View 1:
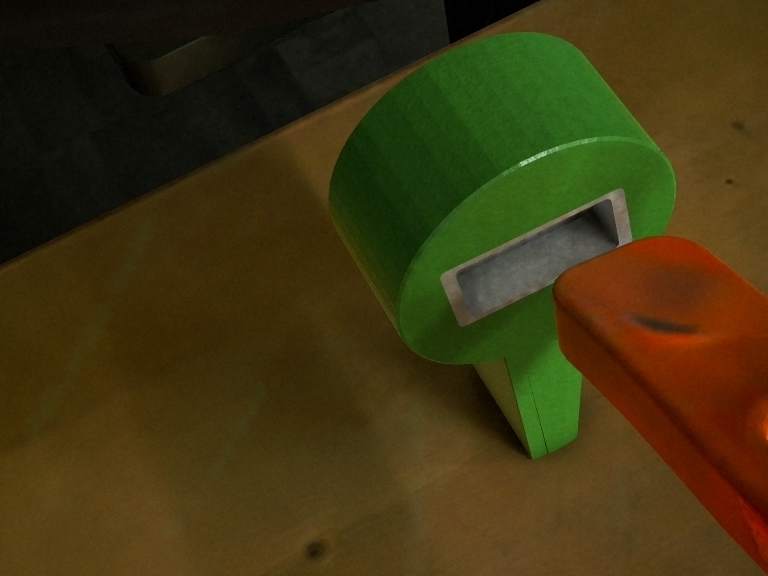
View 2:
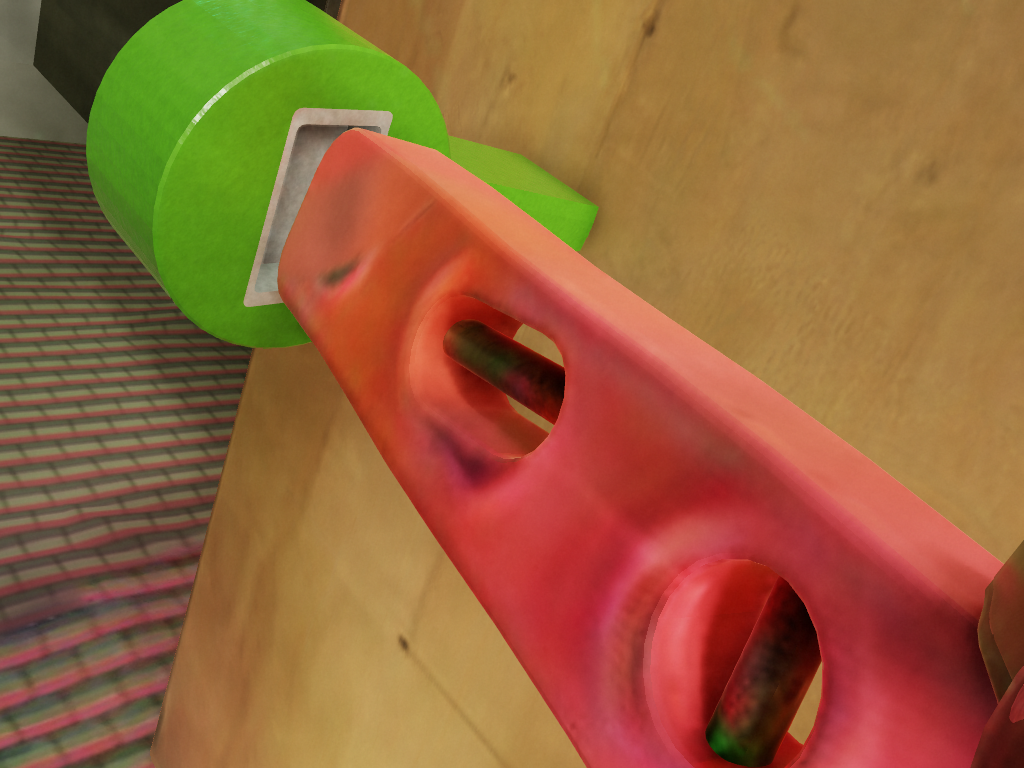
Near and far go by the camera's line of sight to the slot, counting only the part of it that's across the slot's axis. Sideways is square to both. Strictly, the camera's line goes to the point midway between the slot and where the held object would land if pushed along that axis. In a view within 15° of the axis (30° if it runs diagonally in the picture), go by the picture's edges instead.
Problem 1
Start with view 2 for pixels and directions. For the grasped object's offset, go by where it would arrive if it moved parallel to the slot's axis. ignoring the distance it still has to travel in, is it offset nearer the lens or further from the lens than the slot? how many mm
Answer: nearer the lens, 10 mm
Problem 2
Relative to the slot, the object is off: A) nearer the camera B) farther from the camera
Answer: A
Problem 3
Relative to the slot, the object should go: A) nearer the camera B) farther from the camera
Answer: B
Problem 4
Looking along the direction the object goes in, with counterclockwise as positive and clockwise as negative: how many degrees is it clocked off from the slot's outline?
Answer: -10°
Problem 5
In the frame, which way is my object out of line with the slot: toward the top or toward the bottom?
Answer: top
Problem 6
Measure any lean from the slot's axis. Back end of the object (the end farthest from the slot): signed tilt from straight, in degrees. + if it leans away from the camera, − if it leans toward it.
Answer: -13°
